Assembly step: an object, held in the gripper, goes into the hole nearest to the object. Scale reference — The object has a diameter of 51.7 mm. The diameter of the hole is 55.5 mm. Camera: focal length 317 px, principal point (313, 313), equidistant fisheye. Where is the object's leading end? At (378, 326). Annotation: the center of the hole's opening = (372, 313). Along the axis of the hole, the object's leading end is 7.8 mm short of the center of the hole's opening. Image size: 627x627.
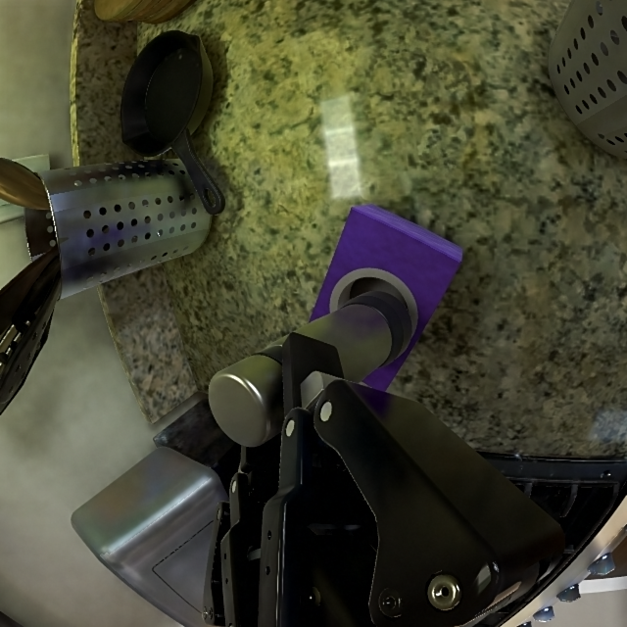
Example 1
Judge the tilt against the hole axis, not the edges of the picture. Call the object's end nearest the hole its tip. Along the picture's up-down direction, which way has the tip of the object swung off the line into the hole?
Downward
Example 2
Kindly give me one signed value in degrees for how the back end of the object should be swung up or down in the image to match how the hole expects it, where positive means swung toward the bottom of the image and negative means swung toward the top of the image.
+9°
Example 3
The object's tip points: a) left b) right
b
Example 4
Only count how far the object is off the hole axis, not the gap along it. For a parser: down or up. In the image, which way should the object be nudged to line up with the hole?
up
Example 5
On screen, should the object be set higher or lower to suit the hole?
higher
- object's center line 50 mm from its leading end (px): (347, 345)
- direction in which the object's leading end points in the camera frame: [0.53, -0.18, 0.83]
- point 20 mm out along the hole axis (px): (363, 323)
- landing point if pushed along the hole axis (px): (381, 322)
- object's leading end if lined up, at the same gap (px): (368, 317)
